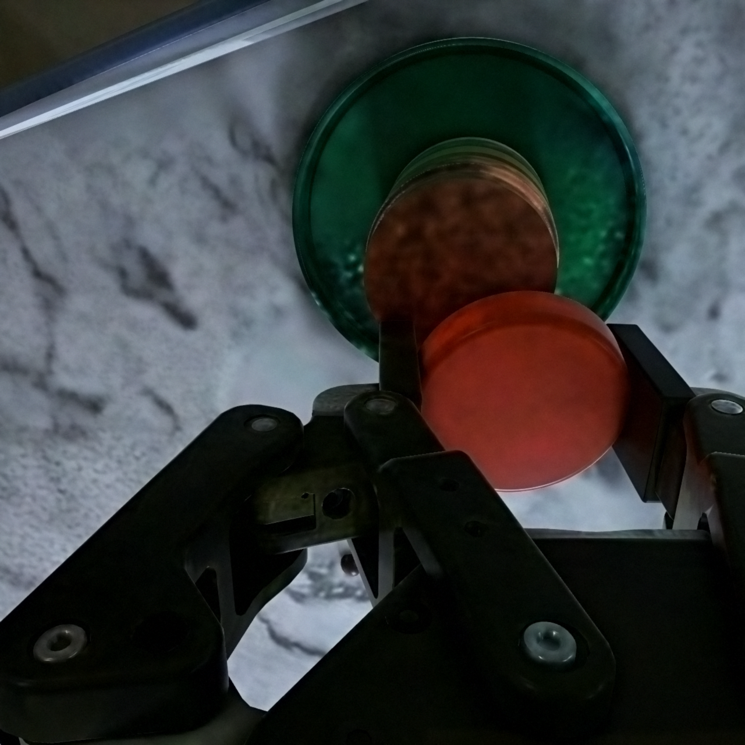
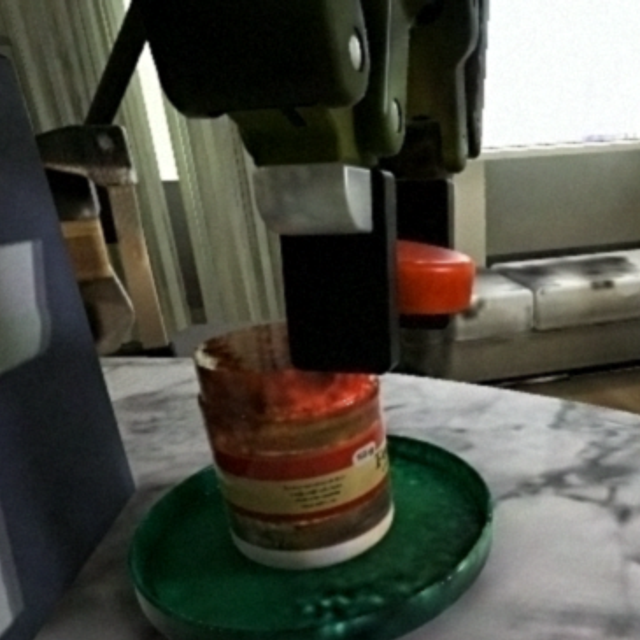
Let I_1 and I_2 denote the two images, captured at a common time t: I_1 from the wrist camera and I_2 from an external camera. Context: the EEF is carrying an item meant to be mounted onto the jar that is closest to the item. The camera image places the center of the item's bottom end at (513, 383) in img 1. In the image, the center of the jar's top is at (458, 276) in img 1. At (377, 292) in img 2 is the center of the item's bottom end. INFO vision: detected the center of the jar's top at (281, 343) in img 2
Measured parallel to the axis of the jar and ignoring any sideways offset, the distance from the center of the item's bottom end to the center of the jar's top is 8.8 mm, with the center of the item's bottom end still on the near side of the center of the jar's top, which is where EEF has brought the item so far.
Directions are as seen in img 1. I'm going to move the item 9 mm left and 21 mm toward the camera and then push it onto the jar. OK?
No. Tilt the item's back end 4° left and 9° toward the camera, pivoting on its leading end. Then make that move, and guide it straight on.
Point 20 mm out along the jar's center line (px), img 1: (458, 310)
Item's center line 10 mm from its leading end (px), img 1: (521, 413)
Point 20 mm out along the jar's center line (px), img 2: (268, 253)
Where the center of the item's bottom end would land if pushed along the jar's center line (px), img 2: (380, 329)
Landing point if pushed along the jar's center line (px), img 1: (511, 365)
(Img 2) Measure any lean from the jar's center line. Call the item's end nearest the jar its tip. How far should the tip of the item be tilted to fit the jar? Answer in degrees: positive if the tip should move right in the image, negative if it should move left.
+10°
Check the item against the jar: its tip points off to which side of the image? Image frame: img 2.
Left
